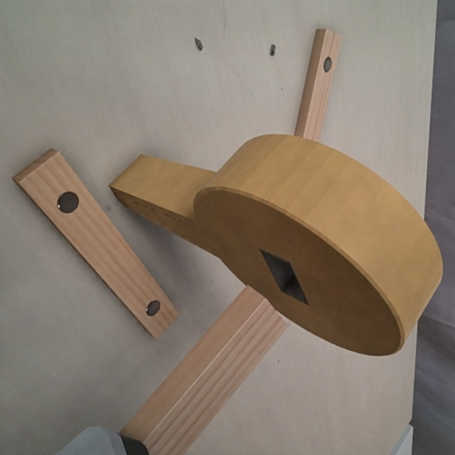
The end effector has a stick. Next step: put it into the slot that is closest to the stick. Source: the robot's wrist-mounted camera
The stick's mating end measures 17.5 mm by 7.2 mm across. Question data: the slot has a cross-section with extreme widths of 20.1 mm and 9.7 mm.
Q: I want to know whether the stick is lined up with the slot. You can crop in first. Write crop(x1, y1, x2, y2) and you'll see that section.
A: crop(110, 175, 390, 455)
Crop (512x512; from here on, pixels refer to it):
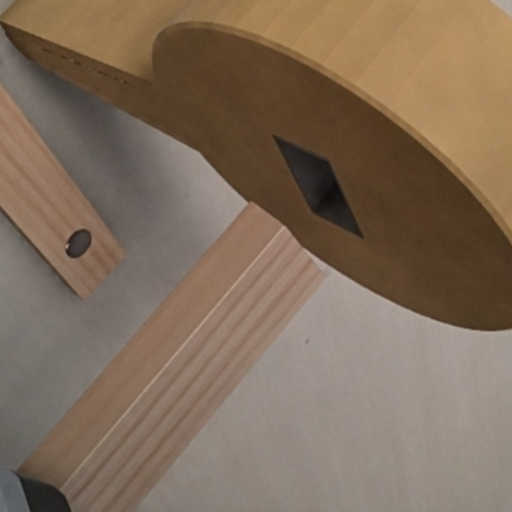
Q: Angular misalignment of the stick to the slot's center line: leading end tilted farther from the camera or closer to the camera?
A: Closer
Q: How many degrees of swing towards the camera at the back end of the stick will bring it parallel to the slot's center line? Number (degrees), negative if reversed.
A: 8
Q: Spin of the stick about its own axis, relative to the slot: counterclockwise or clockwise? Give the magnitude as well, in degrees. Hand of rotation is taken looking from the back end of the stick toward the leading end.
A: 0°
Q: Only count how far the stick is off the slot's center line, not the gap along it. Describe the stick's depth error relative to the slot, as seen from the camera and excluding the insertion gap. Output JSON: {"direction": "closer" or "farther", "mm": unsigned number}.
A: {"direction": "closer", "mm": 2.8}
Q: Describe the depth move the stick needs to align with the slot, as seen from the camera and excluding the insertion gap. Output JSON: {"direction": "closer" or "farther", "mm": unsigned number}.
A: {"direction": "farther", "mm": 2.8}
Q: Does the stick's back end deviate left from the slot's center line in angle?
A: Yes
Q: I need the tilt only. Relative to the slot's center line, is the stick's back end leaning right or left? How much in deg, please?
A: Left, 3°
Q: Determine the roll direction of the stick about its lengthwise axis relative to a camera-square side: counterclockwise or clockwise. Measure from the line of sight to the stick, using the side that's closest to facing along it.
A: Counterclockwise
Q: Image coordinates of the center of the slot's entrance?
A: (319, 188)
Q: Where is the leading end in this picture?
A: (290, 239)
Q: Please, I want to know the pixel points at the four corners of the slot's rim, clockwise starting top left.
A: (275, 138), (327, 161), (360, 235), (312, 211)
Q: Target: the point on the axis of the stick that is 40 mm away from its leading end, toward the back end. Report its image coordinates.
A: (100, 463)
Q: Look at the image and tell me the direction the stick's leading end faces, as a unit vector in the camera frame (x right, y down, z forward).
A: [0.66, -0.72, 0.19]
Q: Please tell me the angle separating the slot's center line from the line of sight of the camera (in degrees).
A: 71°
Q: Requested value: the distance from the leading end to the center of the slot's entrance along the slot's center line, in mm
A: 10.0 mm
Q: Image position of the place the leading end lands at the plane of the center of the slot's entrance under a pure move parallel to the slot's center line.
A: (329, 188)
